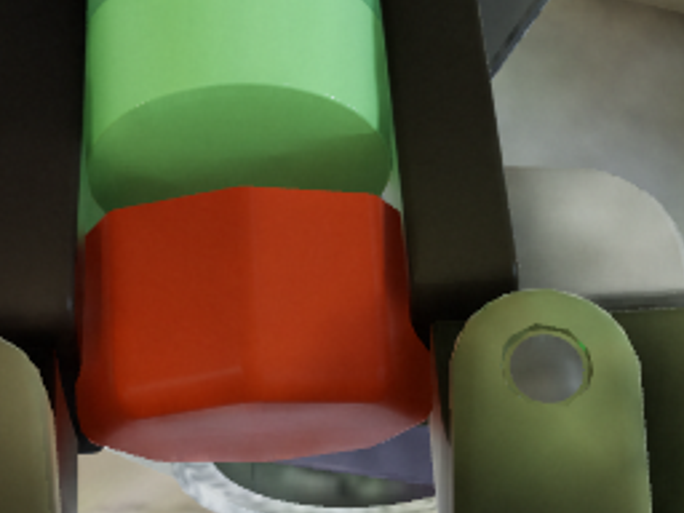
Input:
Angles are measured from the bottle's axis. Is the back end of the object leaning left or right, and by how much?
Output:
Right, 2°

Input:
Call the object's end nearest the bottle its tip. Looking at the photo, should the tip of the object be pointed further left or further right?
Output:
It should be pointed further right.

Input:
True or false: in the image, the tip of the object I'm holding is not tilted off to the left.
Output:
False

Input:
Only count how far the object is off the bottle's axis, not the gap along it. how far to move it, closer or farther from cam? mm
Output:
closer, 2.4 mm

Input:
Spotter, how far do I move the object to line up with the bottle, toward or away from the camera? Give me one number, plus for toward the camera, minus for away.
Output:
+2.4 mm

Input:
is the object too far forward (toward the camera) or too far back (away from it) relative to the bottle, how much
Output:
too far back, 2.4 mm

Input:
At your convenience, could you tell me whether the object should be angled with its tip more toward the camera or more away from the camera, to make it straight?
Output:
Away
